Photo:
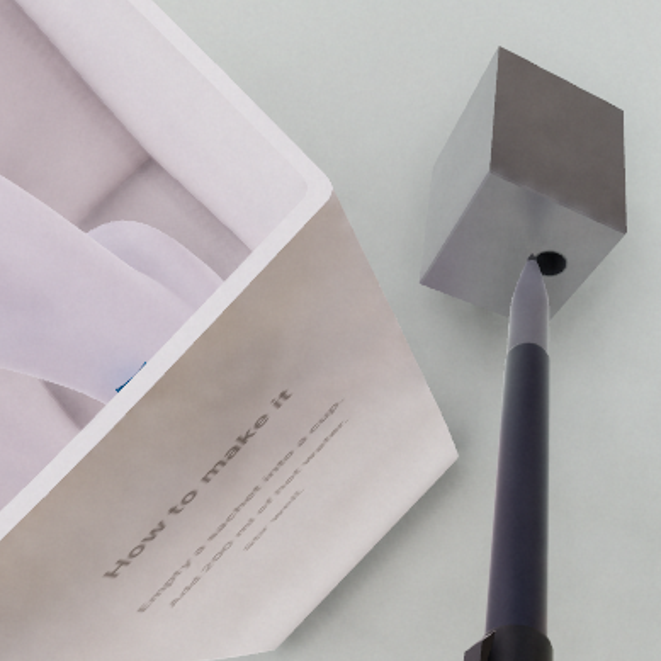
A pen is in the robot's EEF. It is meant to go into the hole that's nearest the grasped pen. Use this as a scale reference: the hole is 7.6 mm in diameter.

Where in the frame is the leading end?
(532, 255)
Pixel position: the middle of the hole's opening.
(549, 263)
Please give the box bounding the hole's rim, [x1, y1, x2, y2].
[533, 251, 566, 275]
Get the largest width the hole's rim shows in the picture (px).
33
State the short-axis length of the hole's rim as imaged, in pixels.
24
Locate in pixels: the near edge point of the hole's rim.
(550, 251)
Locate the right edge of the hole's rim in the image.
(566, 264)
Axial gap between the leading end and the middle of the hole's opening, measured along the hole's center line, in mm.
3 mm
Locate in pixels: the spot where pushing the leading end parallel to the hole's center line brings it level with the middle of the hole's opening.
(532, 245)
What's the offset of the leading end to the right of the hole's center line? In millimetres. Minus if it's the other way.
-4
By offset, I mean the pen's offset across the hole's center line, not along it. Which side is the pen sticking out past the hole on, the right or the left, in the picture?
left
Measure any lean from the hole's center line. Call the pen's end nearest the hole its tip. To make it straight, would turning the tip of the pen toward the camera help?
Yes
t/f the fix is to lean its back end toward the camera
false
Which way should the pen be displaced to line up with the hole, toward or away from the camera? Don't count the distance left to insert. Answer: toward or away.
away
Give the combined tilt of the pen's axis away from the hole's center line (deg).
18
